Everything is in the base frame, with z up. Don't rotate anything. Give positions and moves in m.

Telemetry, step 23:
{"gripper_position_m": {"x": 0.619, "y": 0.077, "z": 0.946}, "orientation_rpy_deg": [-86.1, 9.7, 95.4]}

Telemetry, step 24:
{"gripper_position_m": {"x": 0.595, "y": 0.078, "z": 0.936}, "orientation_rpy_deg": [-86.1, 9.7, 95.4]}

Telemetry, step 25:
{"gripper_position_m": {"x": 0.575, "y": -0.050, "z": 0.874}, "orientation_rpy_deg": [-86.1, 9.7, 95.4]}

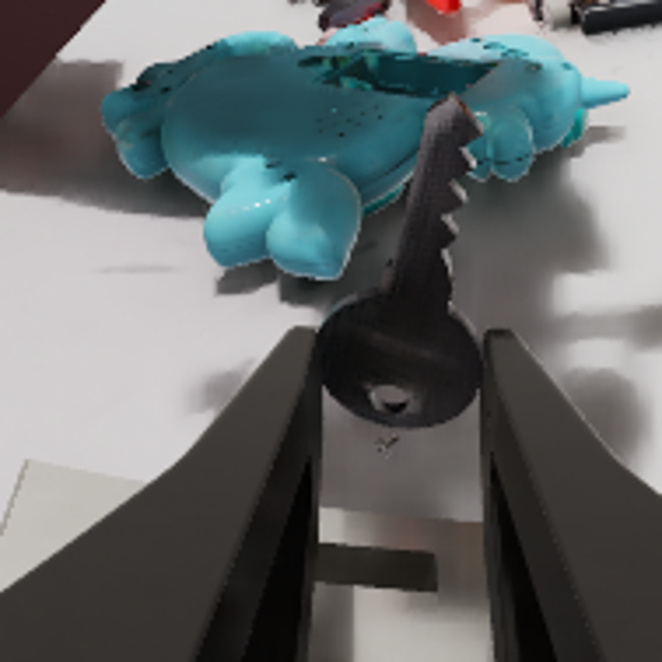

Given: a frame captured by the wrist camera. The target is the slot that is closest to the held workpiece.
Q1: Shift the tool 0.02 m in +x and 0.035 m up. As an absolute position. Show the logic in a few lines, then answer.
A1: Now at {"x": 0.575, "y": -0.050, "z": 0.874}
Move by {"x": 0.020, "y": 0.000, "z": 0.035}
x: 0.575 + 0.020 = 0.595
y: -0.050 + 0.000 = -0.050
z: 0.874 + 0.035 = 0.909
Final answer: {"x": 0.595, "y": -0.050, "z": 0.909}

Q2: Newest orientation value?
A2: [-86.1, 9.7, 95.4]
